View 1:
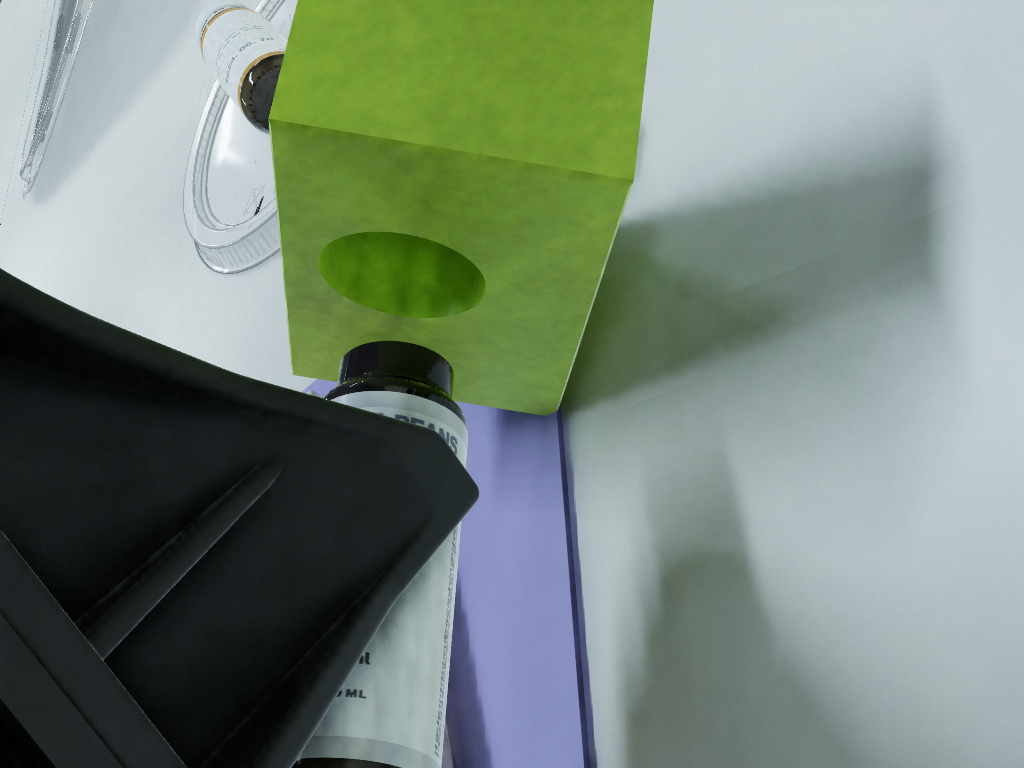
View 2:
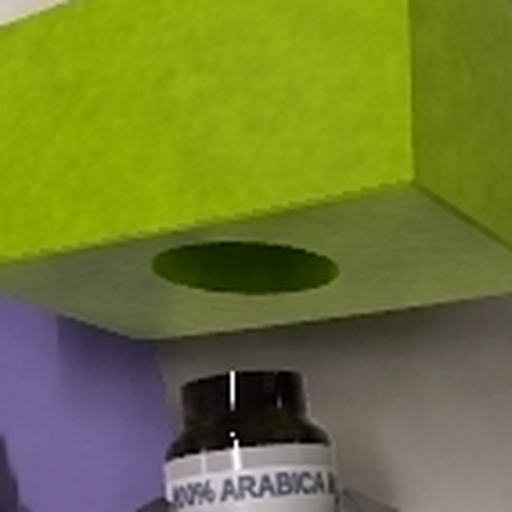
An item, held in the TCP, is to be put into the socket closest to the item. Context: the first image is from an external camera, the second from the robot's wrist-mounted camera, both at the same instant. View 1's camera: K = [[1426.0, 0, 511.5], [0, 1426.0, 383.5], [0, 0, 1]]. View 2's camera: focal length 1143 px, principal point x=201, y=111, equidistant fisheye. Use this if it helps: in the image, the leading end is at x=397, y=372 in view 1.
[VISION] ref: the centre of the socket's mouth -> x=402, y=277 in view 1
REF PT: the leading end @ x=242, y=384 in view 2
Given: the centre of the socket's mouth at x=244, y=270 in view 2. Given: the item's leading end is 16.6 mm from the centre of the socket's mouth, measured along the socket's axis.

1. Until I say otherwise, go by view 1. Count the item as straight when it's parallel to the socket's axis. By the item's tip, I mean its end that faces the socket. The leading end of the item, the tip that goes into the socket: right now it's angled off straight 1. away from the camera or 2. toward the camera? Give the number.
1
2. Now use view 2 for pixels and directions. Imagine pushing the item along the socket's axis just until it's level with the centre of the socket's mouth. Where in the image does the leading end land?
x=246, y=274
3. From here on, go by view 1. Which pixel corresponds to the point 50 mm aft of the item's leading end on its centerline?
x=362, y=671
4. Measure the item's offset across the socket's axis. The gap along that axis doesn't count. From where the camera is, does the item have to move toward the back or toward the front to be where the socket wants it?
front
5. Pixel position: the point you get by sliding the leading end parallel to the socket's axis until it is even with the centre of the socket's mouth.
x=413, y=281
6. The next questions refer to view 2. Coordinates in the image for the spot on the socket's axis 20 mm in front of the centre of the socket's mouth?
x=239, y=405
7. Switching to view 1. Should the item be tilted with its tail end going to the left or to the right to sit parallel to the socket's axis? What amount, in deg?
left, 3°
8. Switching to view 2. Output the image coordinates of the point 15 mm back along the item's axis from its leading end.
x=252, y=487
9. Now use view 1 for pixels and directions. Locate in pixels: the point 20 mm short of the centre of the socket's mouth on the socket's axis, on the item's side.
x=381, y=386
